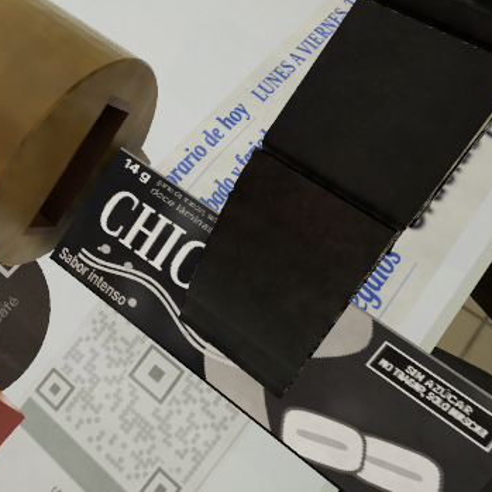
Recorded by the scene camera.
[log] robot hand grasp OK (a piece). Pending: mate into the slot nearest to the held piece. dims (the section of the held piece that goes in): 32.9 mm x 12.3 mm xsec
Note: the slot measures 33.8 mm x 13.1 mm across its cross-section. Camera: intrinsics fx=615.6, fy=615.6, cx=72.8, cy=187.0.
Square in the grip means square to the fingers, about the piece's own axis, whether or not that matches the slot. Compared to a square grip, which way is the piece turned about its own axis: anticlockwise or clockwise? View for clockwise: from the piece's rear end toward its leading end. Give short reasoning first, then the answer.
Across its leading end, its midline runs from (55, 256) to (127, 151)
Square in the fingers, that would run from (61, 257) to (123, 149)
So it's rolled about 11° clockwise
Answer: Clockwise

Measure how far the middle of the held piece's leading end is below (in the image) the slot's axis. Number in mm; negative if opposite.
4.9

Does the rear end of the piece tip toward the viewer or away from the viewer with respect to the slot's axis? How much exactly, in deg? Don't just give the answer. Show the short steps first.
If it were straight, the piece would be seen about 69° from end-on
It's seen about 66° from end-on
Its rear end leans 69 - 66 = 3° toward the viewer, so its leading end points away from the viewer
Answer: Toward, 3°

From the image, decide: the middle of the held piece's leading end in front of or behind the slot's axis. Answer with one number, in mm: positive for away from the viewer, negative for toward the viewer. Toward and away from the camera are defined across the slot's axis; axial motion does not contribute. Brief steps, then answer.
Leading end at (91, 204), slot at (79, 169)
Gap along the axis ≈ 1.7 mm
Pushed straight in, it lands at (86, 200)
Its miss has a component of 25.0 px away from the viewer
Scale that way ≈ 1.55 px/mm
Offset = 25.0 / 1.55 = 16.1 mm
Answer: 16.1

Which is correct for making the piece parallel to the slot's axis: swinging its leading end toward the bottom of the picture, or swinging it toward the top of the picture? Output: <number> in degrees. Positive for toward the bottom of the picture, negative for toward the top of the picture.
-2

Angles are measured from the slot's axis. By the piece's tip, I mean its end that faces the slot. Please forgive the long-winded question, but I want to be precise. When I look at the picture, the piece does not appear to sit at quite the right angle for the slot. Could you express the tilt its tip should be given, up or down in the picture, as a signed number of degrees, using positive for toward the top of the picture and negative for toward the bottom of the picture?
+2°

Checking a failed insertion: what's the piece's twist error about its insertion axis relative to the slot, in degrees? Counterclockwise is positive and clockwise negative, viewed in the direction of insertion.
-9°
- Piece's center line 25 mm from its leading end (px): (168, 261)
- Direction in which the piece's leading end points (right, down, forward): [-0.72, -0.53, 0.44]
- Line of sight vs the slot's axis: 66°
